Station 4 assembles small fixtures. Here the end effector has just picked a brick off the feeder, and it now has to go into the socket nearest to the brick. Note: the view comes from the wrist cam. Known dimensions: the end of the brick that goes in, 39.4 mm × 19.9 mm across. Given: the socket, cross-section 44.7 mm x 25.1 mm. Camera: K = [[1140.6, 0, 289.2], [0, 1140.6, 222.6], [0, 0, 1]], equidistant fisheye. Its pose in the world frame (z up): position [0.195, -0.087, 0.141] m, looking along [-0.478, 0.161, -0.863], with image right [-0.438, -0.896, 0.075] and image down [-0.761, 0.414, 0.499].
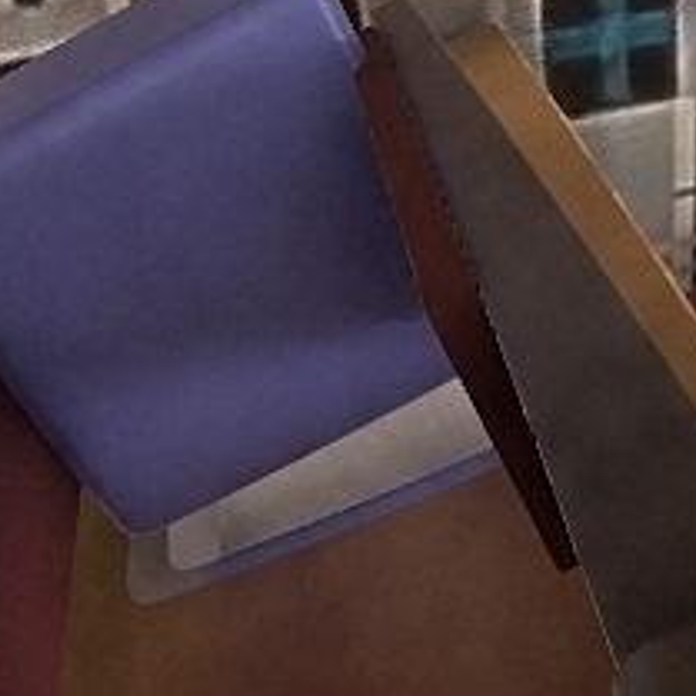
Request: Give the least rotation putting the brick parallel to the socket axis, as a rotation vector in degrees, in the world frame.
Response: [0, -2, 0]
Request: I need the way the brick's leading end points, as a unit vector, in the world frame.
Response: [-1.00, 0.00, 0.03]
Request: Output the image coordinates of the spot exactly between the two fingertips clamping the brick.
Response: [204, 238]
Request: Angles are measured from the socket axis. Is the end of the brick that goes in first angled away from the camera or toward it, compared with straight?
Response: toward
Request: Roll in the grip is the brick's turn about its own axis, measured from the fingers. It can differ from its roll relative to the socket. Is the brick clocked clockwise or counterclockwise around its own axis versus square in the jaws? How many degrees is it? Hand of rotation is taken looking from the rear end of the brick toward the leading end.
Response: counterclockwise, 7.6°
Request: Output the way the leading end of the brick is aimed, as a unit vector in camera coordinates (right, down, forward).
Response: [0.44, 0.78, 0.45]
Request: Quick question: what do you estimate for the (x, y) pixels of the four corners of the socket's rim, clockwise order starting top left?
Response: [169, 411], [539, 247], [612, 394], [168, 577]
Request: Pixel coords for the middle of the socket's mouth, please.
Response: [365, 406]
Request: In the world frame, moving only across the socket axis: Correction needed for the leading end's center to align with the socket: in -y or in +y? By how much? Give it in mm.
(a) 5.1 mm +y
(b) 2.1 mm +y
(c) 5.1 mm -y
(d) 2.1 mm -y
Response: c
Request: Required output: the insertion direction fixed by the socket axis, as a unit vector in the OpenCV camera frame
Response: [0.44, 0.76, 0.48]
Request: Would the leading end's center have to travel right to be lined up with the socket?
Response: yes
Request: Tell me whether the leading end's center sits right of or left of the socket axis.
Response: left
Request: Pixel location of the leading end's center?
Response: [299, 400]
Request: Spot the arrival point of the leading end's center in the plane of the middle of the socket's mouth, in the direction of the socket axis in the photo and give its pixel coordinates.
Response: [319, 431]
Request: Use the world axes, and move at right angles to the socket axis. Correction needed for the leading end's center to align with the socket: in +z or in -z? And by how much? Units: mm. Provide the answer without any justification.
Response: -z, 0.8 mm
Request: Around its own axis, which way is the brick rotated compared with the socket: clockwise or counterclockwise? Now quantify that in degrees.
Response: counterclockwise, 7.4°
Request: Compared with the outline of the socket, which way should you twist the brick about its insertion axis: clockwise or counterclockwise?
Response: Twist it clockwise.
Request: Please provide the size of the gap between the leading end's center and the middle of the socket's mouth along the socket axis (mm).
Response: 4.5 mm
